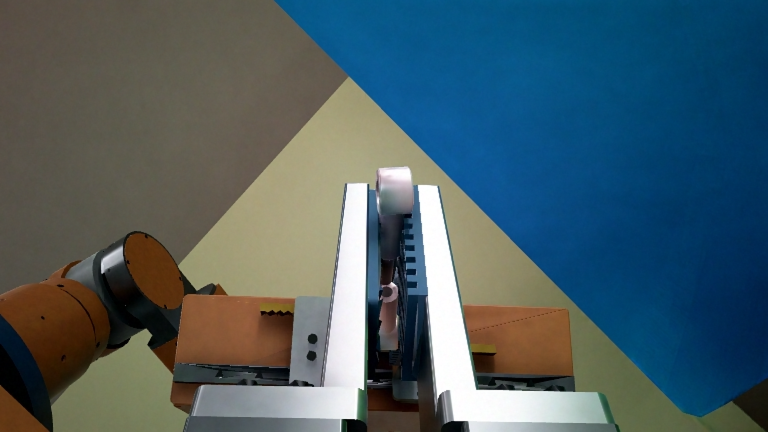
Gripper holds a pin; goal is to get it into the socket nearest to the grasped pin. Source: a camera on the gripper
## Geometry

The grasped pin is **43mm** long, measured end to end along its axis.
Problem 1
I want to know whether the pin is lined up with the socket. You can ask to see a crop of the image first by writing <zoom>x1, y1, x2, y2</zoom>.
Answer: <zoom>330, 220, 430, 320</zoom>
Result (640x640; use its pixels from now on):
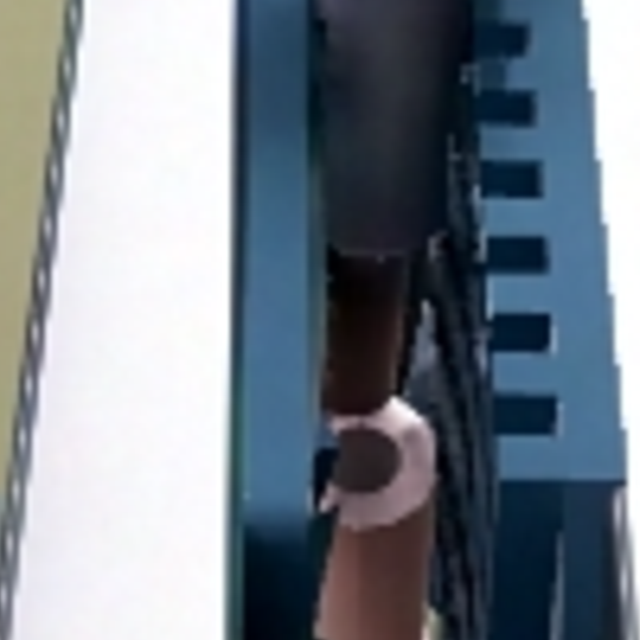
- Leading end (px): (354,388)
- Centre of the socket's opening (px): (360,461)
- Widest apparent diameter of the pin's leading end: 80 px
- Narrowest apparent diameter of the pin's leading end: 67 px
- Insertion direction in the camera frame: [-0.05, 0.56, 0.82]
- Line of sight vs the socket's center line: 28°
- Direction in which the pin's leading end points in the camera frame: [-0.05, 0.59, 0.81]
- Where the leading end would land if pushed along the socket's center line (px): (350,422)
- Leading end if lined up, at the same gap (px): (364,427)
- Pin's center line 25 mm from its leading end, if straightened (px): (392,50)
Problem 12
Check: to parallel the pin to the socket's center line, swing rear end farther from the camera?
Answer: No
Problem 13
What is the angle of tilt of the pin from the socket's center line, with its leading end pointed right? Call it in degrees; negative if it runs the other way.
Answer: 1
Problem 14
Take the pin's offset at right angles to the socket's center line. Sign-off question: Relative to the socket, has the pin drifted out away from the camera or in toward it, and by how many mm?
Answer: Out away from the camera, 1.7 mm
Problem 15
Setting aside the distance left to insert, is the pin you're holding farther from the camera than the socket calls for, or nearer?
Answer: Farther
